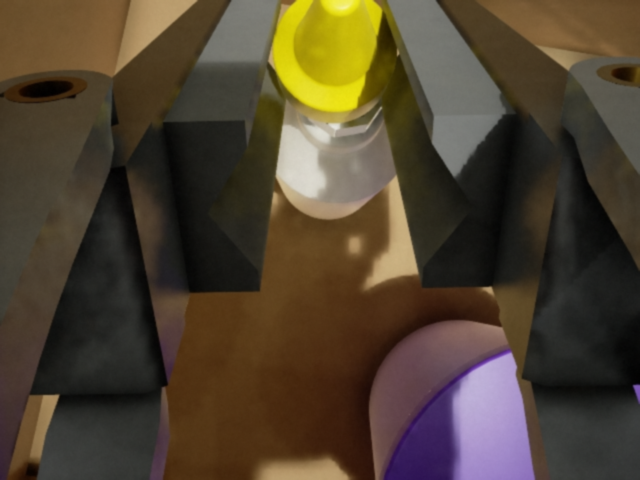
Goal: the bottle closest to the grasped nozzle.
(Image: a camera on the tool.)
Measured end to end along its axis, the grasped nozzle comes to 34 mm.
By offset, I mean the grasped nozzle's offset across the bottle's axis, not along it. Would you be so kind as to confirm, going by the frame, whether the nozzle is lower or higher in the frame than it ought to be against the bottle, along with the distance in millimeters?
Higher, 3.3 mm

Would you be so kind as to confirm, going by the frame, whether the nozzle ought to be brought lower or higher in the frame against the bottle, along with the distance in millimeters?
Lower, 3.3 mm

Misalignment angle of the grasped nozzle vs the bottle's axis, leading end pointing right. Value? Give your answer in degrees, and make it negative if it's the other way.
0

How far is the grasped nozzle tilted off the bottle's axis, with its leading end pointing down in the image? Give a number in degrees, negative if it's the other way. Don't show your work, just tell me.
0
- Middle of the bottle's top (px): [344, 86]
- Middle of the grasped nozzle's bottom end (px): [333, 67]
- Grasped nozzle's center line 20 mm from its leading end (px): [336, 30]
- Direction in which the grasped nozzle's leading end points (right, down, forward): [-0.01, 0.01, 1.00]
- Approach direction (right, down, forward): [-0.01, 0.01, 1.00]
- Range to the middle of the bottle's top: 11.9 cm

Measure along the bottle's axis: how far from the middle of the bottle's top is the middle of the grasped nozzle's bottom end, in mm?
Unclear from nearly end-on: probably 0 to 10 mm. A side view would settle it.
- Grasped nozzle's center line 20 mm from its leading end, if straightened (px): [337, 29]
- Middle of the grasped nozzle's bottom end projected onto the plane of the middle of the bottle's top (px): [333, 68]
